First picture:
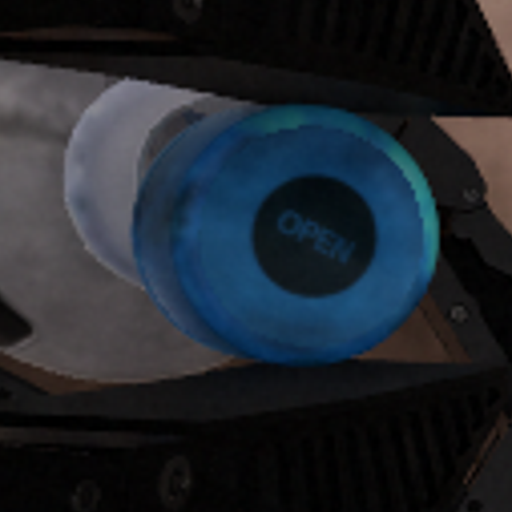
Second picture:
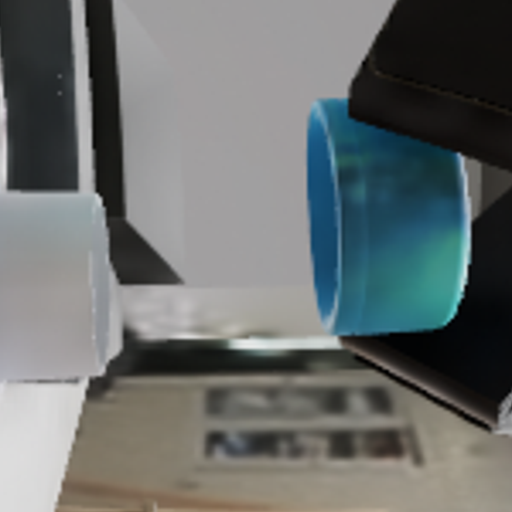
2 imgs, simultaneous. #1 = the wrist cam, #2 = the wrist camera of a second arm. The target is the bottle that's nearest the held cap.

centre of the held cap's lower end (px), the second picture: (322, 217)
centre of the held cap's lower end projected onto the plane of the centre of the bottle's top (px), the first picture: (191, 229)

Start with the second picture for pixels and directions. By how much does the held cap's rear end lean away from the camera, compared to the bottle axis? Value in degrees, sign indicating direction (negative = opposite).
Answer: 0
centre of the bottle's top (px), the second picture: (101, 284)
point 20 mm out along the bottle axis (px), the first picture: (277, 179)
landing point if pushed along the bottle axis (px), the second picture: (100, 224)

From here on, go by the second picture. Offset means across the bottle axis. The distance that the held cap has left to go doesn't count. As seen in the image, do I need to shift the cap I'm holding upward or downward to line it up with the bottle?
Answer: downward

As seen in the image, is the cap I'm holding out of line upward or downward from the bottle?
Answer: upward
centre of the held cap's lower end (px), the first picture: (267, 232)
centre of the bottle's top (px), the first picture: (227, 180)
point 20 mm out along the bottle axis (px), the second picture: (247, 281)
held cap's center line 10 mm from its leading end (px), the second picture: (392, 214)

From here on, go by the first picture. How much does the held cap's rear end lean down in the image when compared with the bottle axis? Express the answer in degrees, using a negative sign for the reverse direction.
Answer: 1
